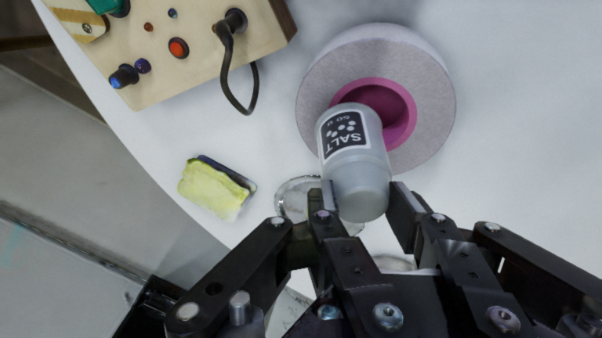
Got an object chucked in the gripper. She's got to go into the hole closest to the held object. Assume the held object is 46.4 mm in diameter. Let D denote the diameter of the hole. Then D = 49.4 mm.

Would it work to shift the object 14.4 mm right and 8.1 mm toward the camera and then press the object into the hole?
Not yet. Tilt the object's rear end 11 degrees left, pivoting on its leading end. Then make that move, and guide it straight in.
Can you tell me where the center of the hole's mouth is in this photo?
[370, 119]
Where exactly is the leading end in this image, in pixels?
[347, 130]
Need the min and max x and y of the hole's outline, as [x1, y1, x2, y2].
[334, 84, 409, 148]
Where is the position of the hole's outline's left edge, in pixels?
[334, 115]
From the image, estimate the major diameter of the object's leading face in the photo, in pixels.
68
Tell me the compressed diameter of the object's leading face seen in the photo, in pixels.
55
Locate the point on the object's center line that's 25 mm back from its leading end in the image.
[351, 153]
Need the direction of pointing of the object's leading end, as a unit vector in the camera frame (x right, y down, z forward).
[0.01, -0.66, 0.75]
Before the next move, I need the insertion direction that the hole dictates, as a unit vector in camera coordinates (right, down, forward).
[0.21, -0.62, 0.75]
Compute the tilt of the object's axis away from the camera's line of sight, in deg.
35
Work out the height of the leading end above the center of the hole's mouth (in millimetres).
5.3
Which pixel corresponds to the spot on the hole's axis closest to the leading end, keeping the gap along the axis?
[370, 123]
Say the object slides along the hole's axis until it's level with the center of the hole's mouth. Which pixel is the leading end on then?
[348, 126]
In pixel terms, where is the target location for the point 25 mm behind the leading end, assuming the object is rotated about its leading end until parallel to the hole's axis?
[343, 152]
